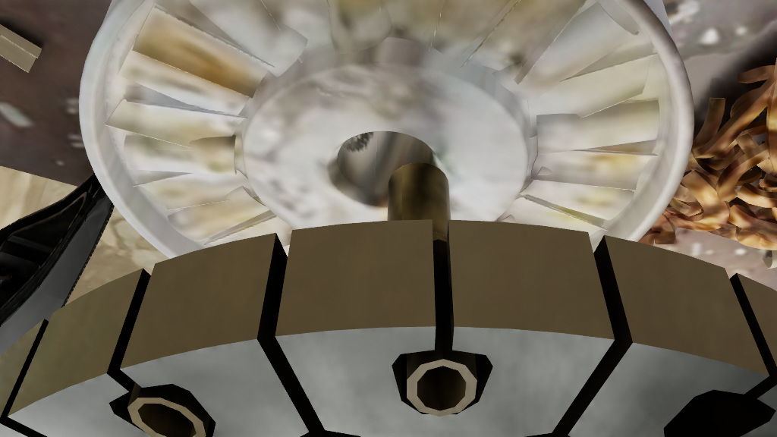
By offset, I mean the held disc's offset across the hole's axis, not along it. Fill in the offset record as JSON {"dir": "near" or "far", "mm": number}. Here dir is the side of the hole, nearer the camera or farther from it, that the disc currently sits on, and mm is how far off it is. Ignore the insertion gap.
{"dir": "near", "mm": 3.2}
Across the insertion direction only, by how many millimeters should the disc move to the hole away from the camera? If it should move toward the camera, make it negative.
+3.2 mm
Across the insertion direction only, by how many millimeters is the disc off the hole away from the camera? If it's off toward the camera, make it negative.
-3.2 mm
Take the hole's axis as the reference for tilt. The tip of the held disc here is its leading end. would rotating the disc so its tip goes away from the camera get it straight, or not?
no
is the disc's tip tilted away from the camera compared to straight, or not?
yes
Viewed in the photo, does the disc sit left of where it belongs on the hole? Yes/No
No
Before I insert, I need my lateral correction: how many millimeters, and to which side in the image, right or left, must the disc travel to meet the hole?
7.5 mm, left
